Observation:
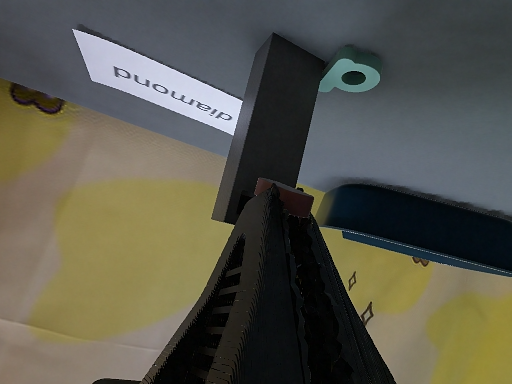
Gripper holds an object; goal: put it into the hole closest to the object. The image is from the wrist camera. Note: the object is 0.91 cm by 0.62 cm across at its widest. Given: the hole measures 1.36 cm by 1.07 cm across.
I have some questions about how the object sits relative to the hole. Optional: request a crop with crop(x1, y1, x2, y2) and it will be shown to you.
crop(180, 110, 350, 280)
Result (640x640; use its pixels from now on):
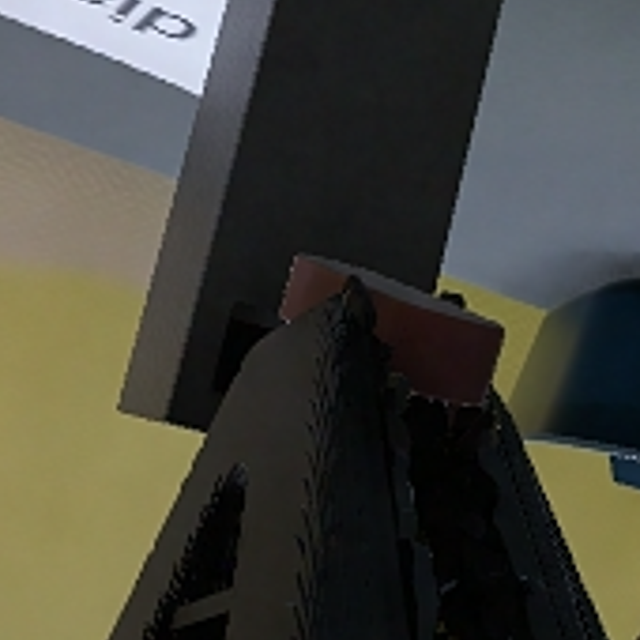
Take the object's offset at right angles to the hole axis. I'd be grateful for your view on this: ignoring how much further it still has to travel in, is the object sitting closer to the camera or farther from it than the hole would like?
closer
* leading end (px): (317, 289)
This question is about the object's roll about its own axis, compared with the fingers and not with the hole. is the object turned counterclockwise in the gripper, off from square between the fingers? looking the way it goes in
yes
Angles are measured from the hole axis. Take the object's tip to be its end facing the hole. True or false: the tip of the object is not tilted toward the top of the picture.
False
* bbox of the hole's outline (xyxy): [210, 299, 336, 418]
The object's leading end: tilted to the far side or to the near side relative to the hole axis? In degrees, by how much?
far side, 4.1°
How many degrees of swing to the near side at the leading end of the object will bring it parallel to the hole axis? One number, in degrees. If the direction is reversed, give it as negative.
4.1
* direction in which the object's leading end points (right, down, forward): [-0.33, -0.20, 0.92]
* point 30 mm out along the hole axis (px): (405, 366)
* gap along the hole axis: 2.09 cm
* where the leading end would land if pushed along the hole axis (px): (239, 296)
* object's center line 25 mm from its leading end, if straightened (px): (460, 275)
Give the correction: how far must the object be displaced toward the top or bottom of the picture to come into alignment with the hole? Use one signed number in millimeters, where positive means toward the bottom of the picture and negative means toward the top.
+7.3 mm
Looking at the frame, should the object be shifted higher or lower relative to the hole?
Lower
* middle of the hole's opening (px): (275, 360)
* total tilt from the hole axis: 13.3°
